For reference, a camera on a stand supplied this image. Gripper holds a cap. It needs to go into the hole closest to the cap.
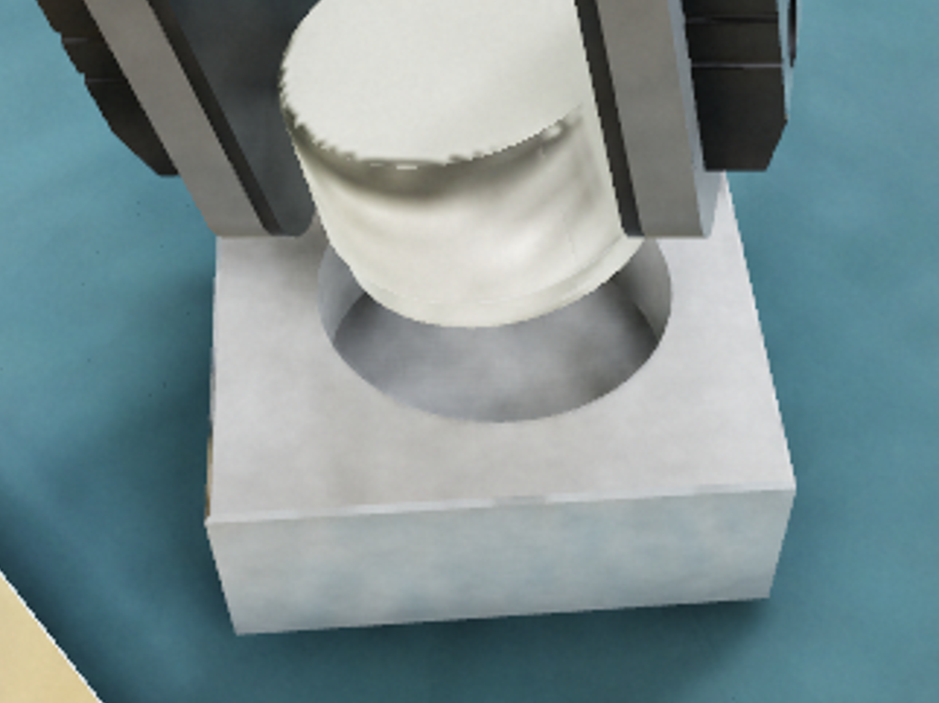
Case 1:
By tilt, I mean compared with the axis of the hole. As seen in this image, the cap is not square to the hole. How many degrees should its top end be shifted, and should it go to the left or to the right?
13 degrees, to the right
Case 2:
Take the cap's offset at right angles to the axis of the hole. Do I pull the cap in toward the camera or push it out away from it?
Pull it in toward the camera, 4.0 mm.
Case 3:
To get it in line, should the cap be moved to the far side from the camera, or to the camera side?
To the camera side, 4.0 mm.
